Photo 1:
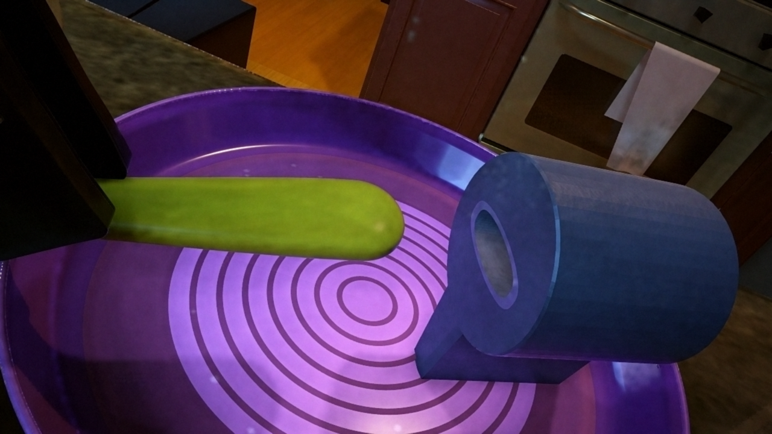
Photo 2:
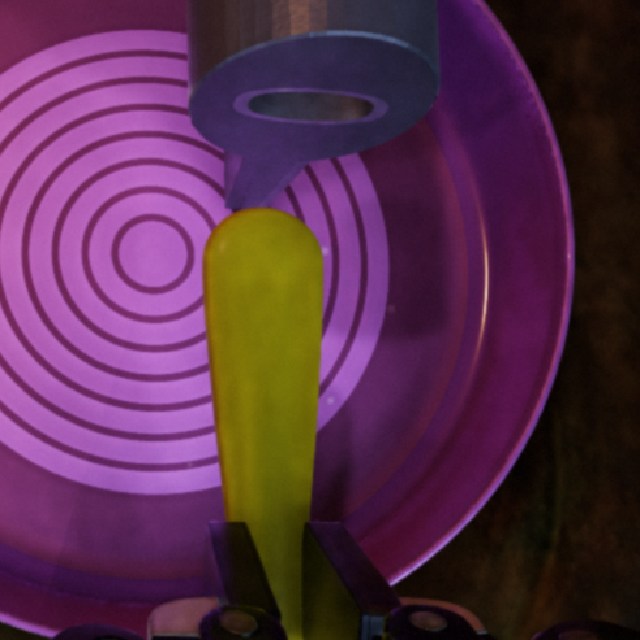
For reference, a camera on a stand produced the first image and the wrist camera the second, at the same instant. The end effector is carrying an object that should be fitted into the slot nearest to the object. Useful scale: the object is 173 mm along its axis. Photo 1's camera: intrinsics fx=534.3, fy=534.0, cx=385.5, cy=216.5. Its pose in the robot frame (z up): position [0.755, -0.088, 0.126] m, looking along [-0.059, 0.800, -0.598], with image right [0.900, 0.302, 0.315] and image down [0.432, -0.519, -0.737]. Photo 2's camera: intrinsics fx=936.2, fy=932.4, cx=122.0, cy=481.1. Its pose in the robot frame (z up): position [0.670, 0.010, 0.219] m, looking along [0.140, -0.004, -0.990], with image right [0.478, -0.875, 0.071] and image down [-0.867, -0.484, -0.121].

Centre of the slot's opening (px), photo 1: (492, 251)
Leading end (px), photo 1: (403, 220)
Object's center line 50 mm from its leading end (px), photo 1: (172, 209)
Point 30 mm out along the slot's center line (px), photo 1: (368, 236)
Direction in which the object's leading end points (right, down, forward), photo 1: [0.96, 0.05, 0.28]
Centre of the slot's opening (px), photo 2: (310, 106)
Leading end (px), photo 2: (261, 208)
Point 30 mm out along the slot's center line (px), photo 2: (315, 259)
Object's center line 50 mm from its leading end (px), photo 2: (264, 472)
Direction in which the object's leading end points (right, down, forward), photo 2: [-0.01, -1.00, 0.02]
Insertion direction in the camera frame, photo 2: [0.00, -0.99, 0.12]
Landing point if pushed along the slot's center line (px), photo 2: (259, 110)
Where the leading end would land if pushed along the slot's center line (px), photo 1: (476, 230)

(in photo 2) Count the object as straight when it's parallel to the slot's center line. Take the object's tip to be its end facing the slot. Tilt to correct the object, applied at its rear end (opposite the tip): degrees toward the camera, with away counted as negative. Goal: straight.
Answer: 6°

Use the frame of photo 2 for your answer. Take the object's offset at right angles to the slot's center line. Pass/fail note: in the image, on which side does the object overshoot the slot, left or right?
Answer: Left

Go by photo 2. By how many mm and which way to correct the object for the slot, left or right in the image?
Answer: 9.6 mm right
